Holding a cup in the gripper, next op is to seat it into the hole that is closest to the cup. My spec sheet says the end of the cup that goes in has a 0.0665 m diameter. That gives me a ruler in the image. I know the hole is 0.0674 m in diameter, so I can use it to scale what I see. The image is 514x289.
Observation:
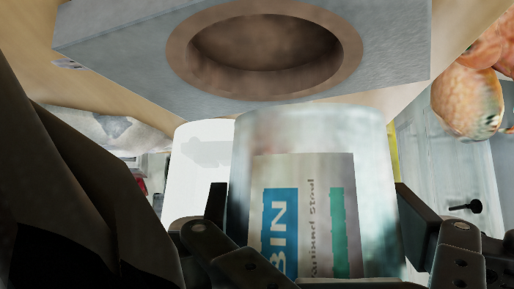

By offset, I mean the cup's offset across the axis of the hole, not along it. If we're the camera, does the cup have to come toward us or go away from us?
toward us
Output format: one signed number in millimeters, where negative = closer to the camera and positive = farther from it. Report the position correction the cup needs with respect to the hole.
-10.3
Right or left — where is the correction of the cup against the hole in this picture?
Left
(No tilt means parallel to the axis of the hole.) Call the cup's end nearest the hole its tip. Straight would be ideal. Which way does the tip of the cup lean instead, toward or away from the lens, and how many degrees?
Toward the lens, 9°
